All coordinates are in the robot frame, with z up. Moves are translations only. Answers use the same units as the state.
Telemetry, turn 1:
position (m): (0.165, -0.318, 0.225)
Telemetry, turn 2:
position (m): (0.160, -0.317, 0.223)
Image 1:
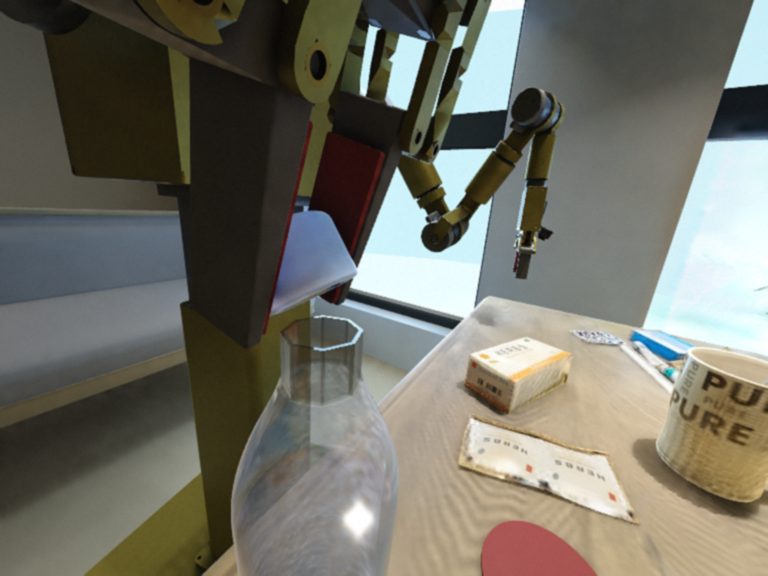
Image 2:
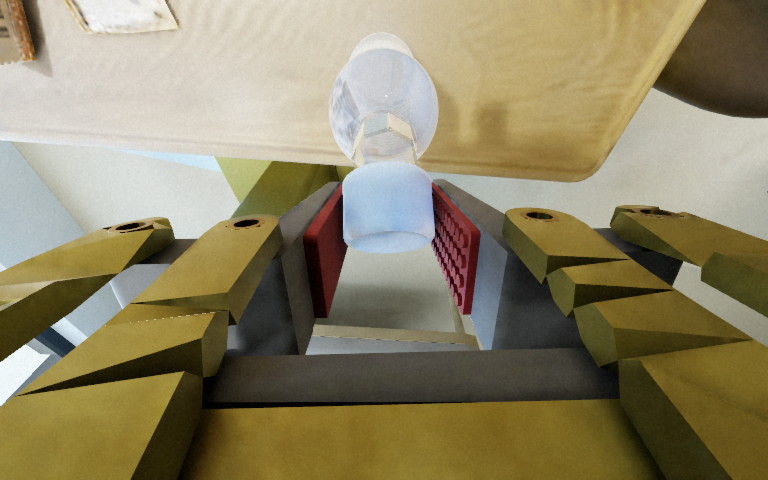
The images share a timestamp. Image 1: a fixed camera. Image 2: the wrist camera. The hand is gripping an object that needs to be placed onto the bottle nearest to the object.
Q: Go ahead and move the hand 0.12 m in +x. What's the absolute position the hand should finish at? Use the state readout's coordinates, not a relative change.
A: (0.280, -0.317, 0.223)

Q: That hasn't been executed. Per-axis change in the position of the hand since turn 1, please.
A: (-0.005, 0.001, -0.002)
